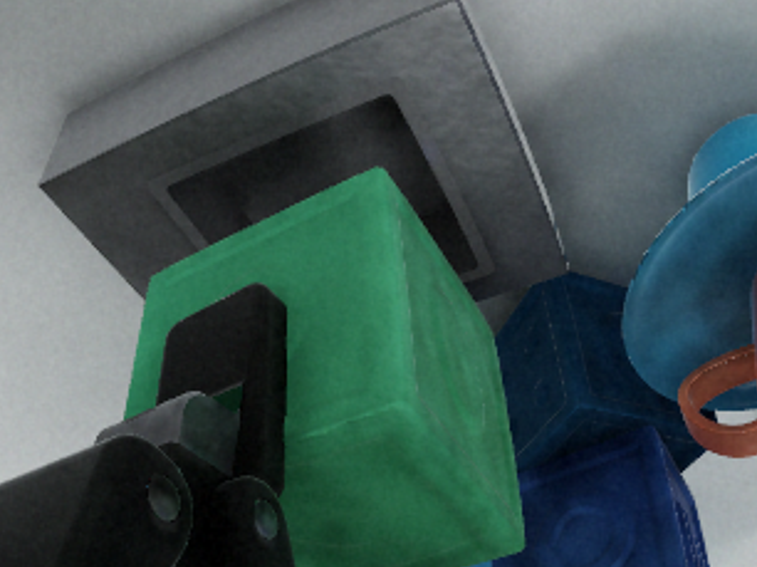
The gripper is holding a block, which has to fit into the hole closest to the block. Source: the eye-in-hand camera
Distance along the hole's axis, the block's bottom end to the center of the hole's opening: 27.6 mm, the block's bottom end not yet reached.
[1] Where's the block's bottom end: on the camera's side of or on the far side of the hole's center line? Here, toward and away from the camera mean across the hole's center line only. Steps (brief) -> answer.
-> Leading end at (328, 302), hole at (328, 228)
Gap along the axis ≈ 27.6 mm
Pushed straight in, it lands at (328, 215)
Its miss has a component of 12.7 px towards the camera
Scale that way ≈ 3.2 px/mm
Offset = 12.7 / 3.2 = 4.0 mm
Answer: camera's side
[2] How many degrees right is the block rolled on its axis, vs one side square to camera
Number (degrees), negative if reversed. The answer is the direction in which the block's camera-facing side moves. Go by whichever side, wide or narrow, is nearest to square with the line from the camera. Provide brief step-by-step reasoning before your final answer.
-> Across its leading end, its midline runs from (223, 346) to (445, 253)
Square to the camera, that would run from (200, 306) to (456, 298)
So it's rolled about 29° left
Answer: -29
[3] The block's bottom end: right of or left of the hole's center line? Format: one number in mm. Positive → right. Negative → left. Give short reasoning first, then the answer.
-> Leading end at (328, 302), hole at (328, 228)
Gap along the axis ≈ 27.6 mm
Pushed straight in, it lands at (328, 215)
Its miss has a component of 0.7 px left
Scale that way ≈ 4.26 px/mm
Offset = 0.7 / 4.26 = 0.2 mm
Answer: -0.2
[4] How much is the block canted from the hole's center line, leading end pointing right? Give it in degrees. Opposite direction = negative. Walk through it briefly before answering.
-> Leading end at (328, 302)
50 mm back along its center line: (332, 516)
If it were straight, that would be at (324, 516)
The difference has a component of 7.5 px right
At about 5.85 px/mm, that's 7.5 / 5.85 = 1.3 mm
Its back end leans asin(1.3 / 50) = 1° that way, so its leading end points left
Answer: -1
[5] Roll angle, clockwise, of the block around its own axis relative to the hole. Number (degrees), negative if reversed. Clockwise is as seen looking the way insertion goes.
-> -4
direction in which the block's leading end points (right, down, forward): [0.06, -0.74, 0.66]
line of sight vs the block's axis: 47°
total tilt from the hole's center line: 2°
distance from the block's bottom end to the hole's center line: 4.0 mm
